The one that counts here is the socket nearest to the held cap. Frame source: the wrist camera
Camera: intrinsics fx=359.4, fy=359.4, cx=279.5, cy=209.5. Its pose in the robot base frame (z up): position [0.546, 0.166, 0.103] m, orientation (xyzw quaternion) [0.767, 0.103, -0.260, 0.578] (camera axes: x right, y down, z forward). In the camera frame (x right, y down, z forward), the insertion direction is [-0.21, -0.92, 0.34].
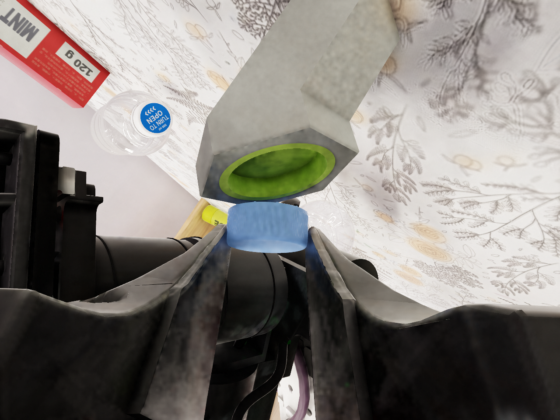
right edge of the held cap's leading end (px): [308, 213]
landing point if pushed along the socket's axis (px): [266, 203]
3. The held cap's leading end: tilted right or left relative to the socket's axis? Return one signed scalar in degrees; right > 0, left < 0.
14
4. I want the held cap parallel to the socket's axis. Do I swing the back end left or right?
right
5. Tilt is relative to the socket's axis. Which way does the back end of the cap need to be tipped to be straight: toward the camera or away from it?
The back end needs to be tipped toward the camera.
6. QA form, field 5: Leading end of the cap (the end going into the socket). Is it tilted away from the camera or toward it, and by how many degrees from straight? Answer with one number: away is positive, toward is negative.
-4°
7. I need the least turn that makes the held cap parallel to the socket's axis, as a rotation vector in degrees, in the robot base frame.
[-2, 15, 2]
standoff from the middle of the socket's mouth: 4 mm
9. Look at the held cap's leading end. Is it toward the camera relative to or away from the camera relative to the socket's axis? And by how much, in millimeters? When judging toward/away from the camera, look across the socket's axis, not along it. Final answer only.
24 mm away
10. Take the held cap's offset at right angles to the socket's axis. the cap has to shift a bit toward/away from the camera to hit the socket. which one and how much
toward, 24 mm
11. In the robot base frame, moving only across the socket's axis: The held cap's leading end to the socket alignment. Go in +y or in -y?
+y
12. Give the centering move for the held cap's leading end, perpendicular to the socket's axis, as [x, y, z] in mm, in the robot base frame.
[6.0, 23.0, -6.0]
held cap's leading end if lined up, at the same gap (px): [280, 186]
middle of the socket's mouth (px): [277, 175]
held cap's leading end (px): [268, 213]
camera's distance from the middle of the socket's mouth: 12.6 cm
